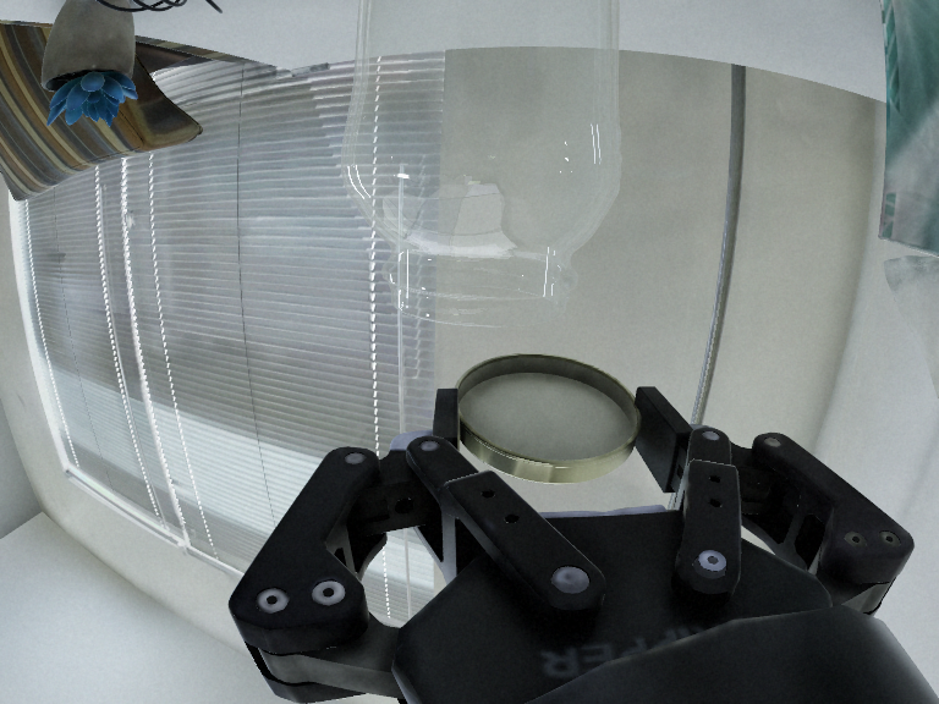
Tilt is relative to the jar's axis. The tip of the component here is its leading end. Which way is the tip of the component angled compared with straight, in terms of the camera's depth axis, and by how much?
Toward the camera, 9°

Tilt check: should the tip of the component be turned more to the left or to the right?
left

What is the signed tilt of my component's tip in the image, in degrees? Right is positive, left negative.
2°

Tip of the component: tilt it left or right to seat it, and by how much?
Left by 2°

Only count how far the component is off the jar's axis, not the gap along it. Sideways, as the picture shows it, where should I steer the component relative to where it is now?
Further left
